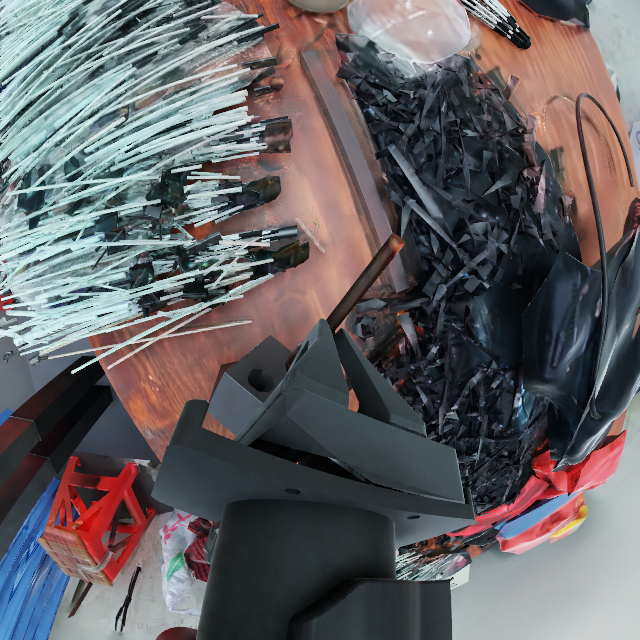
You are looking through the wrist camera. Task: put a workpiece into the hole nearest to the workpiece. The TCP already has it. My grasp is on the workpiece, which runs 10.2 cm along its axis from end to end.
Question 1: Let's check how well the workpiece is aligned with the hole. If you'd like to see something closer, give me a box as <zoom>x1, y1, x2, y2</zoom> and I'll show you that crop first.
<zoom>250, 270, 430, 450</zoom>
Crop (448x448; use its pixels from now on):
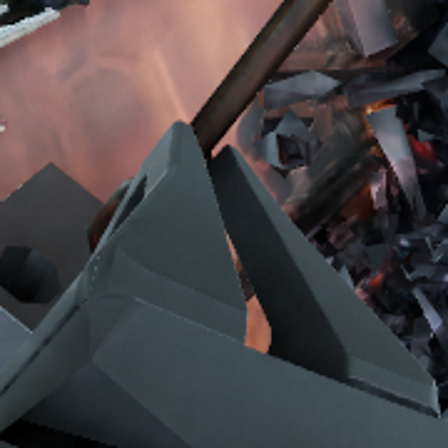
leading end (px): (110,251)
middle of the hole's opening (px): (27,274)
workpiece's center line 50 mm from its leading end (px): (216,117)
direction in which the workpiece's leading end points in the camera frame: [-0.49, 0.65, 0.58]
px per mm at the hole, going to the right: 3.7

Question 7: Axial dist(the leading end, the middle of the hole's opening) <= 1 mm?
no
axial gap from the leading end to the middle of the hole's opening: 26.2 mm
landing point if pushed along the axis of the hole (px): (67,311)

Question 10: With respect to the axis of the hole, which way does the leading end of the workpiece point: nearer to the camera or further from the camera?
further
